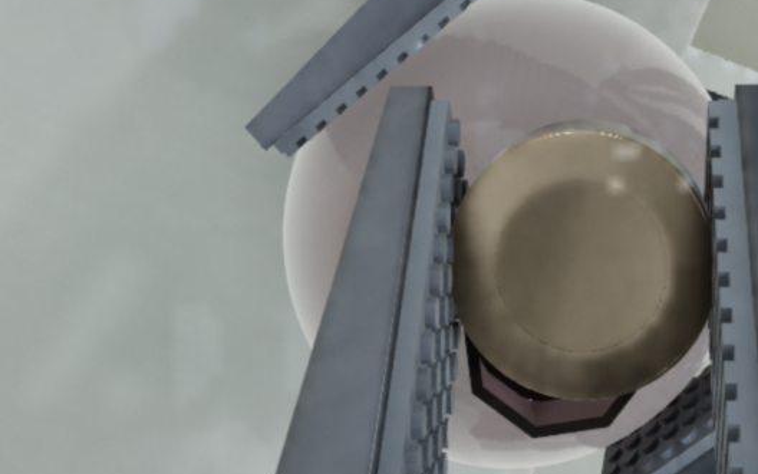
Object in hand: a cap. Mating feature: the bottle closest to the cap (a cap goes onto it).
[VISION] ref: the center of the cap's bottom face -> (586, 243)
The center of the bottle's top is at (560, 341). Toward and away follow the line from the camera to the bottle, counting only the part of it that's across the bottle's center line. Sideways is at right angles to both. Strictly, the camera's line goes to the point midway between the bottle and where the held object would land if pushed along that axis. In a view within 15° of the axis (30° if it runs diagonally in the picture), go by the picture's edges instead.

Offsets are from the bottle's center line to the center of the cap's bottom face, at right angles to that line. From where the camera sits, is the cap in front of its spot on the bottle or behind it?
in front
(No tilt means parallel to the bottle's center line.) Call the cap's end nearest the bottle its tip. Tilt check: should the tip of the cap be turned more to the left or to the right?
left
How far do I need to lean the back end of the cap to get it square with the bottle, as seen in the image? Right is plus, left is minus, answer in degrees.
8°
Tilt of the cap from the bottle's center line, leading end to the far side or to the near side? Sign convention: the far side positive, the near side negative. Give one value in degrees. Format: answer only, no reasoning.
6
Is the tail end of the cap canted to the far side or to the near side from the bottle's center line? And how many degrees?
near side, 6°
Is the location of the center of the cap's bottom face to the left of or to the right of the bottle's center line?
right
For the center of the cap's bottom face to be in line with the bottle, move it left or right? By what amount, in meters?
left, 0.008 m
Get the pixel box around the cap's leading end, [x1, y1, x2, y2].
[462, 118, 712, 368]
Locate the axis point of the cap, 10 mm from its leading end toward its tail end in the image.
(583, 258)
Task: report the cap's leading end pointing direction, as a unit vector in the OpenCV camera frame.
[0.08, 0.00, 1.00]
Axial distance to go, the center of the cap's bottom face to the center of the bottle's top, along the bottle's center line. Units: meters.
0.003 m
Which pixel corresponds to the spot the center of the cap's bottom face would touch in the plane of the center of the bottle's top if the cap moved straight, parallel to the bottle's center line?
(584, 239)
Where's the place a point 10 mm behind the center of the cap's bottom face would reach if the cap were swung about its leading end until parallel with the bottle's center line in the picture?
(598, 262)
